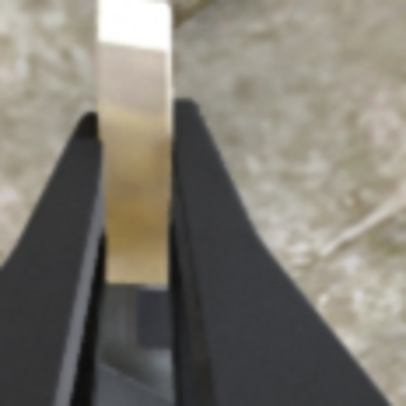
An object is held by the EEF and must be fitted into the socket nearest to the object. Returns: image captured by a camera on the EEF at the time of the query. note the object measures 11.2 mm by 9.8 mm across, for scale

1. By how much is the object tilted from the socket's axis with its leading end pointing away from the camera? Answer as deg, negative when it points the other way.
7
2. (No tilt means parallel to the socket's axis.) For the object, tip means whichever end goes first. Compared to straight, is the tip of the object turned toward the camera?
No
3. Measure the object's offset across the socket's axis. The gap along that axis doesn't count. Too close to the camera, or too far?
Too far.
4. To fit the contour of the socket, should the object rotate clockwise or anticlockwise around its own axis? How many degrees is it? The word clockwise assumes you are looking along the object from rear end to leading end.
0 degrees
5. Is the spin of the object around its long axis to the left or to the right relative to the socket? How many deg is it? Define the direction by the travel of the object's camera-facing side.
0 degrees
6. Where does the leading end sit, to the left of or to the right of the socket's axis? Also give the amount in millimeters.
left, 7.3 mm
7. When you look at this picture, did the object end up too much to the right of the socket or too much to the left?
left
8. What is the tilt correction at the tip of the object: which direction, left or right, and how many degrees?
Left, 3°
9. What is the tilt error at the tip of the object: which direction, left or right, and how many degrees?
Right, 3°
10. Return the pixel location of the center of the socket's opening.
(178, 319)
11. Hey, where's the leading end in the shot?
(139, 262)
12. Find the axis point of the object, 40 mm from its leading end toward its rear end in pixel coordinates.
(135, 61)
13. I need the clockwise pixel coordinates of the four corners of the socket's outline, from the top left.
(136, 289), (219, 293), (223, 352), (134, 348)
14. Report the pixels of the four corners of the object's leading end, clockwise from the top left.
(106, 238), (174, 239), (174, 287), (102, 286)
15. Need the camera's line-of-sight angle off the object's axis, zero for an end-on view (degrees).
39 degrees
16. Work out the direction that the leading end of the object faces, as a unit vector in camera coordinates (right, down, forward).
[-0.02, 0.65, 0.76]
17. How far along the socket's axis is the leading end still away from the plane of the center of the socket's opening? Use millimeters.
8.3 mm
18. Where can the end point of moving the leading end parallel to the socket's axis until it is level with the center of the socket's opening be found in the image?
(136, 298)
